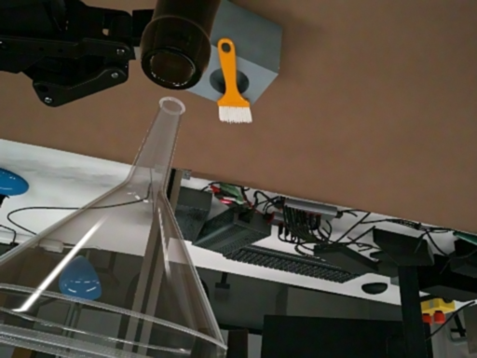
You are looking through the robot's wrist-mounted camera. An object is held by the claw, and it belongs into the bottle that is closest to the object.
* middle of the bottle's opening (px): [171, 69]
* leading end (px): [172, 104]
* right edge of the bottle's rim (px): [192, 76]
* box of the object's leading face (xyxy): [159, 95, 185, 113]
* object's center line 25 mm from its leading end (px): [157, 148]
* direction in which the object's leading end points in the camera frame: [0.19, -0.86, 0.48]
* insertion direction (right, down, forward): [0.11, -0.87, 0.47]
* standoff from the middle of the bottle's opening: 12.2 mm
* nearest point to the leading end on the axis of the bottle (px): [165, 90]
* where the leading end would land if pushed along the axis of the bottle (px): [177, 84]
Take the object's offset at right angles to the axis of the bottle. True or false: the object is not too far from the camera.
False
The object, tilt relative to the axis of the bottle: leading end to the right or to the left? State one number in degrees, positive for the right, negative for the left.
4.3
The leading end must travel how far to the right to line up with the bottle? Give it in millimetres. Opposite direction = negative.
-4.6
